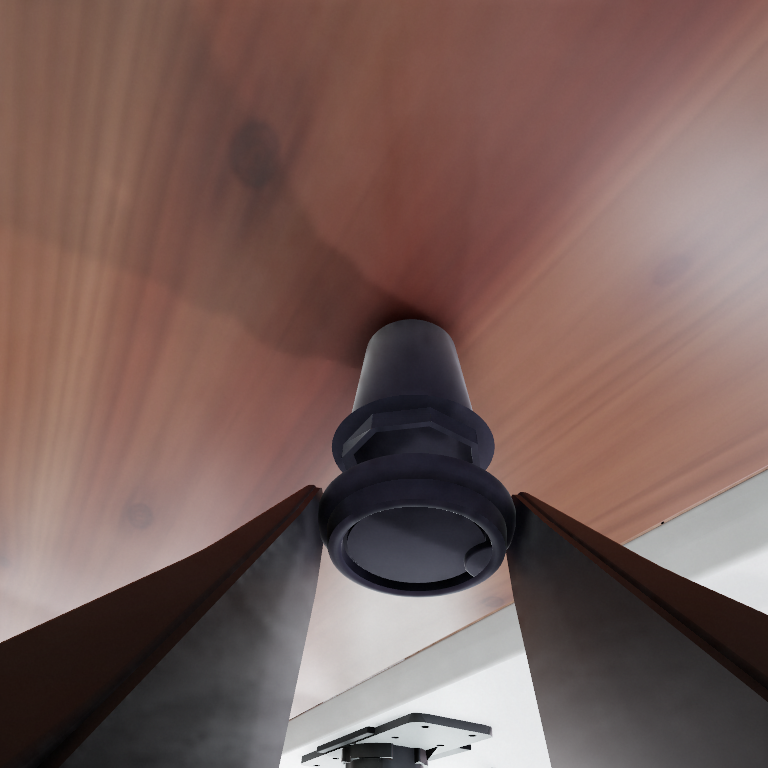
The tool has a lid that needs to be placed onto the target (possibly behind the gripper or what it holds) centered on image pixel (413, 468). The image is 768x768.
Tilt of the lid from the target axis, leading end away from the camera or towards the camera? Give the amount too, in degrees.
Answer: Away, 4°
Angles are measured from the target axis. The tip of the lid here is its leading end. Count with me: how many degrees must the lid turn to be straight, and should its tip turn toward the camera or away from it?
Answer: 4 degrees, toward the camera.
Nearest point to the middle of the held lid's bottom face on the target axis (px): (414, 531)
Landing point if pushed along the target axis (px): (414, 455)
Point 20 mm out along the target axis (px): (415, 557)
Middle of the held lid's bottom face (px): (415, 519)
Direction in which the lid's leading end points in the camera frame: [0.04, -0.63, 0.78]
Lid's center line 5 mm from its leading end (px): (415, 543)
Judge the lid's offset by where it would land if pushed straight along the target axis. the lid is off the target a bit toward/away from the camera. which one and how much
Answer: toward, 4 mm
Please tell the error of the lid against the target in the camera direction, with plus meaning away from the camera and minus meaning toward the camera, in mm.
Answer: -4 mm
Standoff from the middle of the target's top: 15 mm
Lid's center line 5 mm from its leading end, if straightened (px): (415, 544)
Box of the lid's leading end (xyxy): [317, 452, 515, 570]
